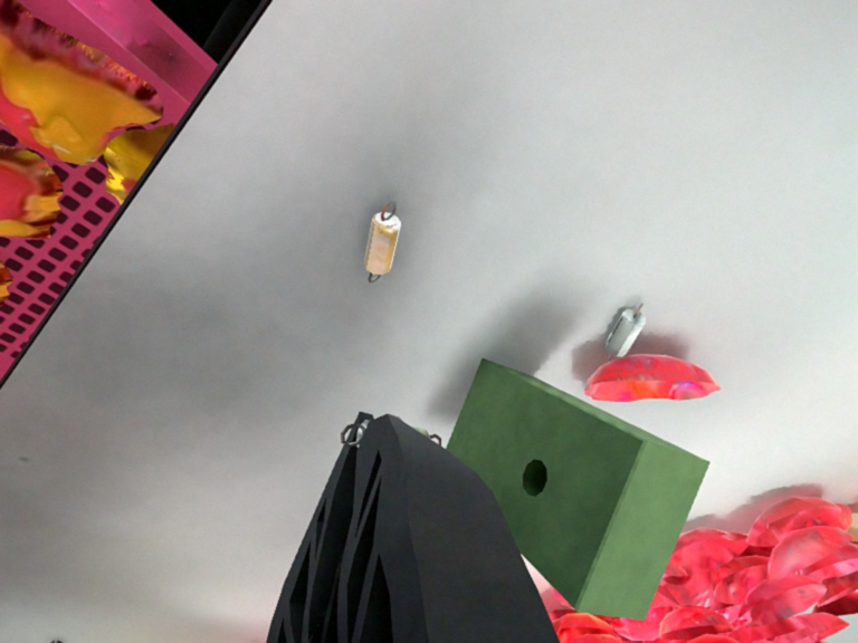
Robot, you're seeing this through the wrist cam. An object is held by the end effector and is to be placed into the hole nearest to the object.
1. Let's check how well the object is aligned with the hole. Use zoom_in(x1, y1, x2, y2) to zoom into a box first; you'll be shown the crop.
zoom_in(270, 230, 630, 590)
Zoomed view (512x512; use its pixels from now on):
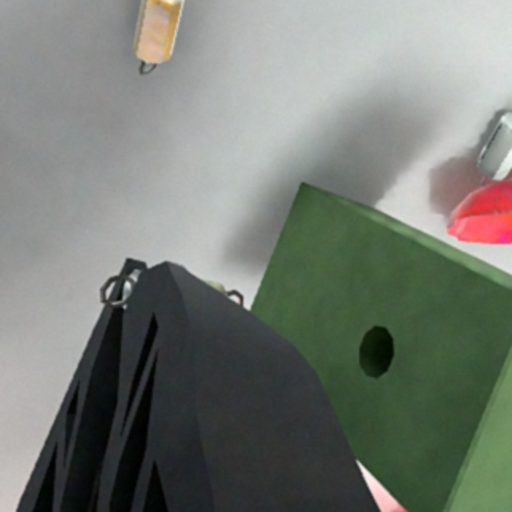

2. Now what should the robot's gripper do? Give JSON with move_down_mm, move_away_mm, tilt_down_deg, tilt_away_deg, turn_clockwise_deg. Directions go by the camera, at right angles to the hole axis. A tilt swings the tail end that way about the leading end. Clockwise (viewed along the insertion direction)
{"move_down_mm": 1.4, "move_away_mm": 1.1, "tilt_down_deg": -6, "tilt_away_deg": 5, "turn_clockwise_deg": 0}

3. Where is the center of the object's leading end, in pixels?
(243, 307)

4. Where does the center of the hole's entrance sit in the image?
(376, 351)

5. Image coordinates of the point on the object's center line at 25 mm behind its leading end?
(108, 290)

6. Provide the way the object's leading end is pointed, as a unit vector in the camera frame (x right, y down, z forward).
[0.82, 0.23, 0.53]

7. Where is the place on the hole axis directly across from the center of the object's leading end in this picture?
(237, 315)

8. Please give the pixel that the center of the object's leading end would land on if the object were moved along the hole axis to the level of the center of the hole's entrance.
(381, 344)
